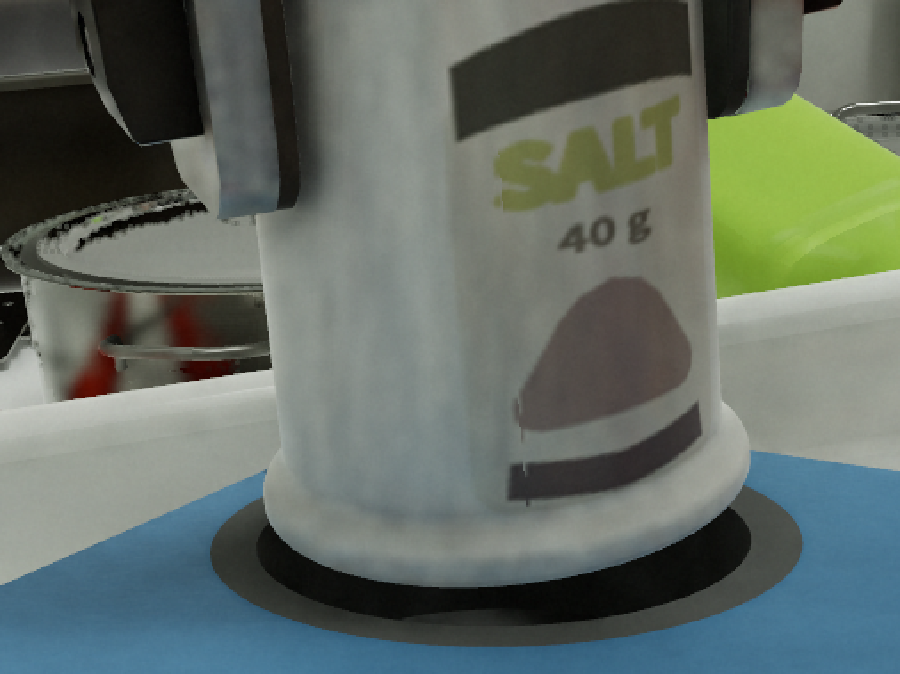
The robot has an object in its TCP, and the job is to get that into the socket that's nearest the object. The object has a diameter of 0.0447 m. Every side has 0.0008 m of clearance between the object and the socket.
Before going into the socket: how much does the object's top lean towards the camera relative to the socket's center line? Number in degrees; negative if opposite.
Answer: +6

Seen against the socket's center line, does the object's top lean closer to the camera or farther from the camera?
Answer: closer

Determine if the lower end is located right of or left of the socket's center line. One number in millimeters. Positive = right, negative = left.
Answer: 0

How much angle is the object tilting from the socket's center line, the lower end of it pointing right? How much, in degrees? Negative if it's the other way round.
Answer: +4

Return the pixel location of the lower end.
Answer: (501, 484)

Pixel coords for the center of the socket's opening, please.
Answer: (497, 535)

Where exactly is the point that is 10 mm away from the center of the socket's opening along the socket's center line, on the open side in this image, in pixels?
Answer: (497, 434)

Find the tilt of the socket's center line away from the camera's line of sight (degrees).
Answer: 70

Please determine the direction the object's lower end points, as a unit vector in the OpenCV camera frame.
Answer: [0.17, 0.87, 0.47]

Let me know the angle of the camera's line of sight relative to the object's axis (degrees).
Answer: 66

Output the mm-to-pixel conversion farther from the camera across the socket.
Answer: 3.5

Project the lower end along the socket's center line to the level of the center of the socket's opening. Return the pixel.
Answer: (501, 537)
